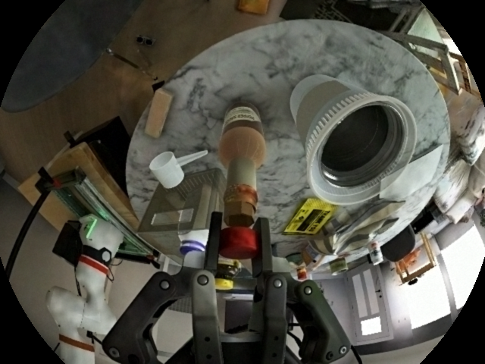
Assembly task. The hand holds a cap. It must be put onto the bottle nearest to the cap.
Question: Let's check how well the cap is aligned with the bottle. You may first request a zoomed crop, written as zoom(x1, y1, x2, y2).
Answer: zoom(180, 180, 280, 280)
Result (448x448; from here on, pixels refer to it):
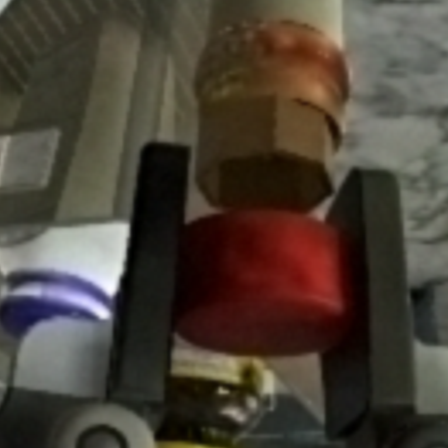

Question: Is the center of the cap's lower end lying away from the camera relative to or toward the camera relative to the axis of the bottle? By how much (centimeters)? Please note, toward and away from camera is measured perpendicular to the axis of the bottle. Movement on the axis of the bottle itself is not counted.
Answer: away, 0.27 cm

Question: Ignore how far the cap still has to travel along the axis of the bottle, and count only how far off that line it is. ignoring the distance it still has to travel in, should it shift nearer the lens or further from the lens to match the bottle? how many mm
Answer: nearer the lens, 2.7 mm
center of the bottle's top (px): (264, 186)
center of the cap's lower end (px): (258, 249)
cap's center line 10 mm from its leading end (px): (255, 311)
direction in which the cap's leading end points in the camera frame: [0.03, -0.70, 0.71]

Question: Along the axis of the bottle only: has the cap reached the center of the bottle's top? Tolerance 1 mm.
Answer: no
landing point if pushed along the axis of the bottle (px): (260, 195)
